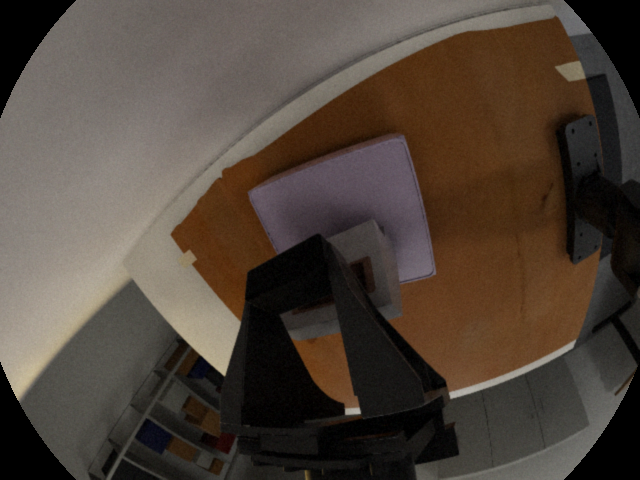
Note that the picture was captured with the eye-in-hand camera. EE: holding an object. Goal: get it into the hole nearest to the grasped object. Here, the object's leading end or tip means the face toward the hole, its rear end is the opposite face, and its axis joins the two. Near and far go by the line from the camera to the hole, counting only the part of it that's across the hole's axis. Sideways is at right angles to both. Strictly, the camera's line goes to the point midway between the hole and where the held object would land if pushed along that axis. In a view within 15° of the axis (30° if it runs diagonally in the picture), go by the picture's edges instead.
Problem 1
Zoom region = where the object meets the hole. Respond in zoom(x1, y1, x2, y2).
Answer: zoom(240, 220, 410, 390)
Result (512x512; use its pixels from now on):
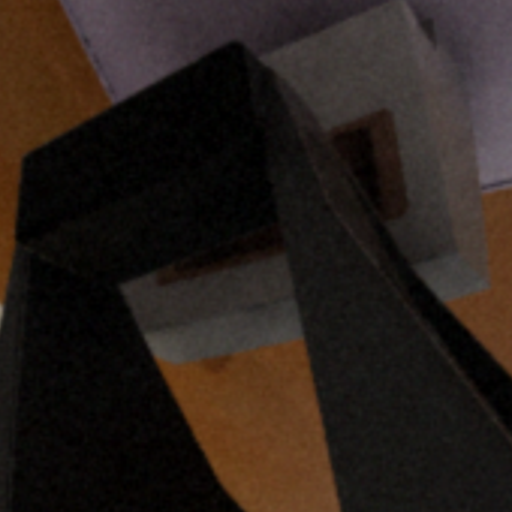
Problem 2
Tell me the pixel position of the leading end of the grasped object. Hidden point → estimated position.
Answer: [207, 206]
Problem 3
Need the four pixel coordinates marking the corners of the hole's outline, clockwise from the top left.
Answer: [176, 193], [369, 123], [382, 212], [174, 274]
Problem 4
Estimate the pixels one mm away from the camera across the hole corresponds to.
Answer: 3.4
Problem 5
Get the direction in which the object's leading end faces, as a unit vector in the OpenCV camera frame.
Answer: [0.55, 0.53, 0.65]
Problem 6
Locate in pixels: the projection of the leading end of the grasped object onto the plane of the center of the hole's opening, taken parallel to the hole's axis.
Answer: [277, 254]
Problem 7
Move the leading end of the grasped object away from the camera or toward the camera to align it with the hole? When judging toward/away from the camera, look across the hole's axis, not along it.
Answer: away
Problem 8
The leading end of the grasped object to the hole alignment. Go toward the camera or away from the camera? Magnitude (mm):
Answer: away, 10.5 mm
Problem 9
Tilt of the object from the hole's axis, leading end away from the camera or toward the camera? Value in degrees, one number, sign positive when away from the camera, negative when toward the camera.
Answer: -0.2
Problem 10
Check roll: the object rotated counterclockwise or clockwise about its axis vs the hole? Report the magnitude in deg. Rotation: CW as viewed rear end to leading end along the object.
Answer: counterclockwise, 5.3 degrees
